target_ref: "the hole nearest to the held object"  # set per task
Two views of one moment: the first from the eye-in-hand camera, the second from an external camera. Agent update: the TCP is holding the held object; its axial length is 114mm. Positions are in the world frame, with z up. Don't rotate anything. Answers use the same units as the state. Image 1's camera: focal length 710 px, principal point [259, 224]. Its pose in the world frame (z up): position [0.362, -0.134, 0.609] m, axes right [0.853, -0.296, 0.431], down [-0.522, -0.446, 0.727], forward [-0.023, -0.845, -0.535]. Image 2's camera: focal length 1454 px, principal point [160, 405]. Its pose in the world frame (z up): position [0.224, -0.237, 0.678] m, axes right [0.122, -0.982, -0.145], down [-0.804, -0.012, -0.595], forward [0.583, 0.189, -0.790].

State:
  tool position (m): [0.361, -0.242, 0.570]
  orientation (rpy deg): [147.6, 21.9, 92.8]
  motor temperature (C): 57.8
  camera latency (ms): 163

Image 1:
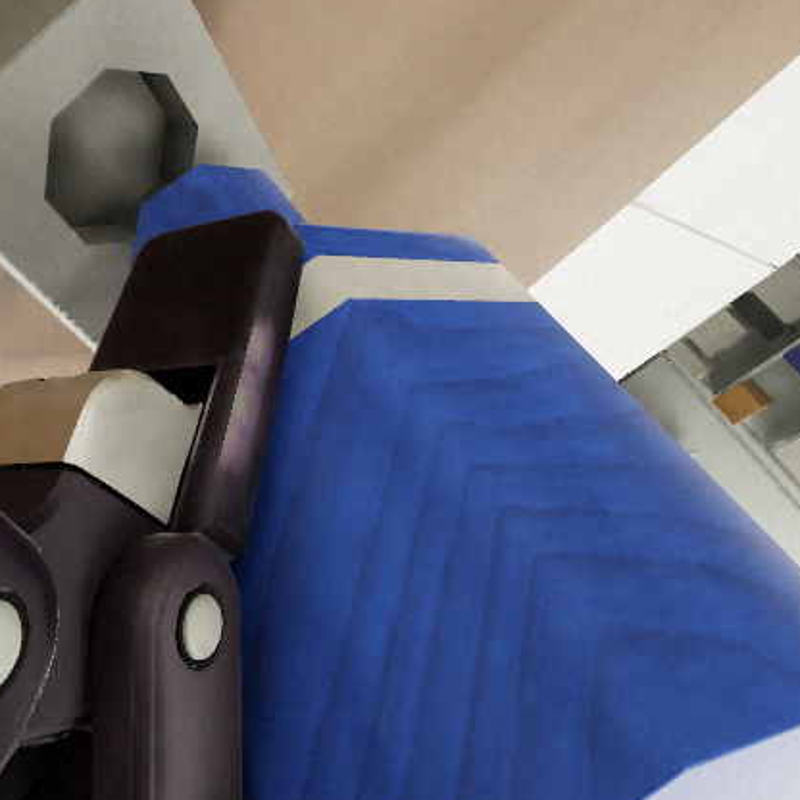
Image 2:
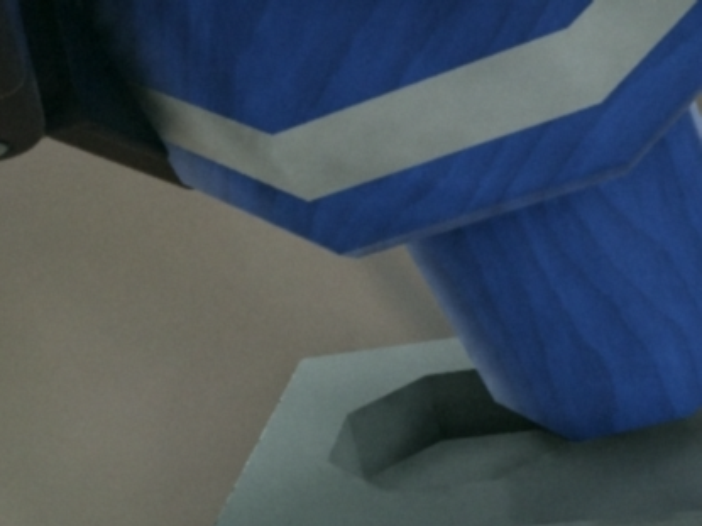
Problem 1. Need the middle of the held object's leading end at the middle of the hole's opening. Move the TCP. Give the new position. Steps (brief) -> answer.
Now at [0.361, -0.242, 0.570]
Move by [-0.006, 0.020, -0.014]
x: 0.361 - 0.006 = 0.355
y: -0.242 + 0.020 = -0.222
z: 0.570 - 0.014 = 0.556
Answer: [0.355, -0.222, 0.556]
